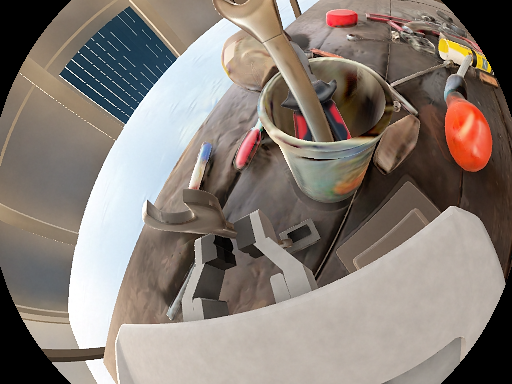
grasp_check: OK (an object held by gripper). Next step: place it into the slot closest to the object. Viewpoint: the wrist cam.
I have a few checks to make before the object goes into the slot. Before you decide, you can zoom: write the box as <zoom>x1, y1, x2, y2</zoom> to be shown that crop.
<zoom>250, 200, 350, 300</zoom>
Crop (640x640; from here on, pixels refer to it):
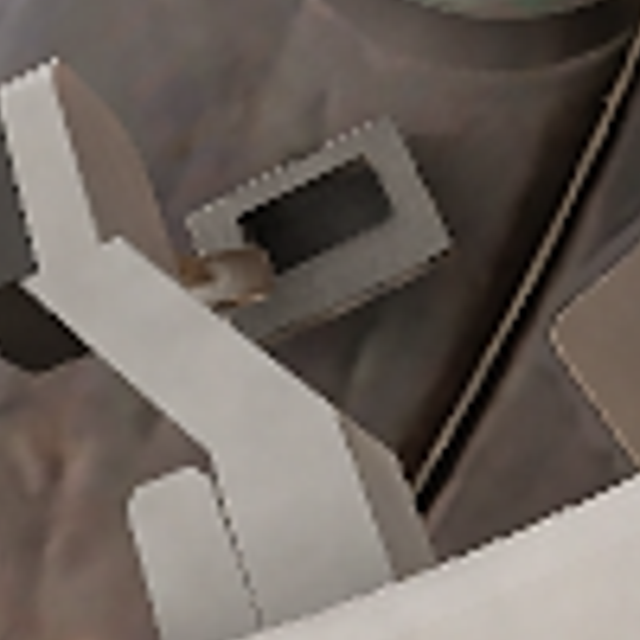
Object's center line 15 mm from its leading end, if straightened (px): x=205, y=282
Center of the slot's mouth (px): x=315, y=217
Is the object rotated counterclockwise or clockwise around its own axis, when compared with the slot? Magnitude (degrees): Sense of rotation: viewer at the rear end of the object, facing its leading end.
9° clockwise
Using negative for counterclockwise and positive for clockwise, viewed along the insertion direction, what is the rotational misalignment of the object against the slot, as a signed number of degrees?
+9°
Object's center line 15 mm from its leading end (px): x=205, y=283
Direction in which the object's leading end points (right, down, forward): [0.38, 0.33, 0.87]
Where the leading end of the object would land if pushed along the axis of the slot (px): x=227, y=288
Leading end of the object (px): x=225, y=288
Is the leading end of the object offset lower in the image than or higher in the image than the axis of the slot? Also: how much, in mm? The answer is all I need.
12 mm lower
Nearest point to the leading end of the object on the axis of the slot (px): x=313, y=216
